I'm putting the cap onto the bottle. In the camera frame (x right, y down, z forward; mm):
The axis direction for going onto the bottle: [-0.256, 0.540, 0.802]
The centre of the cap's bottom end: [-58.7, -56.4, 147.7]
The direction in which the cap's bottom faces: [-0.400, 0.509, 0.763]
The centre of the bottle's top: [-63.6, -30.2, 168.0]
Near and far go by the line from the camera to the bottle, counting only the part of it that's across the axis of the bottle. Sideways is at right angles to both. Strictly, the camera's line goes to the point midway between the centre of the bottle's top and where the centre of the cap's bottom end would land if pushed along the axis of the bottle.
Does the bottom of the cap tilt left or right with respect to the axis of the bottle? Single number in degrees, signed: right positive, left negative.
-8.4
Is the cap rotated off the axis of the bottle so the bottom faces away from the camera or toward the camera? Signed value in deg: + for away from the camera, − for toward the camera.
+2.4
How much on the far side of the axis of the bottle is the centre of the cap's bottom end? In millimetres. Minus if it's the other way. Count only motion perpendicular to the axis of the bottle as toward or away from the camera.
+11
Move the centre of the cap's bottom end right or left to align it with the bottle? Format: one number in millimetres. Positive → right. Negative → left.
+1
